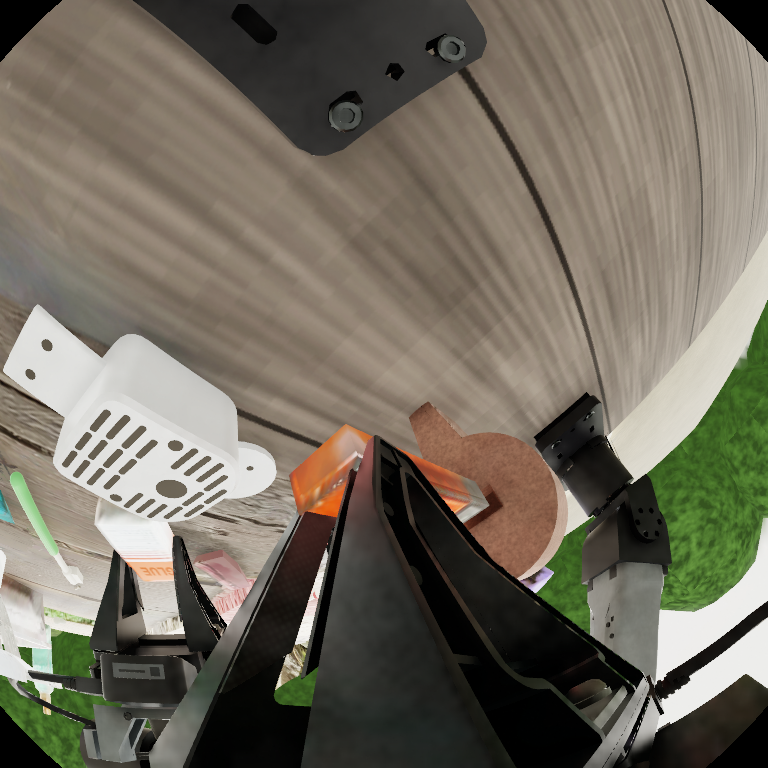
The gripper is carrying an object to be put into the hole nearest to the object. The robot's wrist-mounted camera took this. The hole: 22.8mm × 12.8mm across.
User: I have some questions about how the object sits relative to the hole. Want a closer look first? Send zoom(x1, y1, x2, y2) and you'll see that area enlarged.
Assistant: zoom(410, 450, 520, 560)
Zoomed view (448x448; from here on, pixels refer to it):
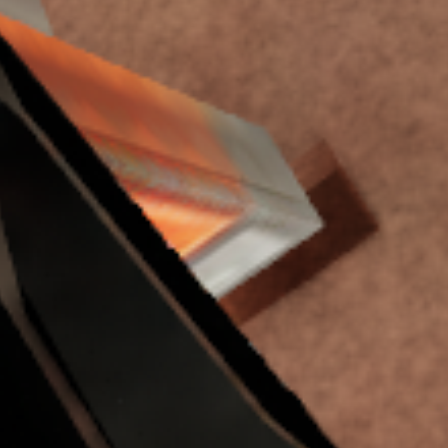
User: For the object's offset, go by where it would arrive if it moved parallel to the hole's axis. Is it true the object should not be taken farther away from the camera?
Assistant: No
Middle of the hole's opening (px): (271, 241)
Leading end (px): (207, 238)
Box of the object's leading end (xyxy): [98, 128, 324, 345]
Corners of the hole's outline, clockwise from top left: (167, 251), (324, 138), (381, 228), (216, 342)
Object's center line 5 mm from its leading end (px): (186, 233)
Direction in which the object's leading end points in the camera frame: [0.60, 0.40, 0.70]
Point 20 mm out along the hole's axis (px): (197, 218)
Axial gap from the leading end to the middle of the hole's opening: 19.6 mm
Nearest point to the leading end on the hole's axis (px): (199, 219)
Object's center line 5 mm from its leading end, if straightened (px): (186, 232)
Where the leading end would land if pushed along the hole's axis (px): (279, 259)
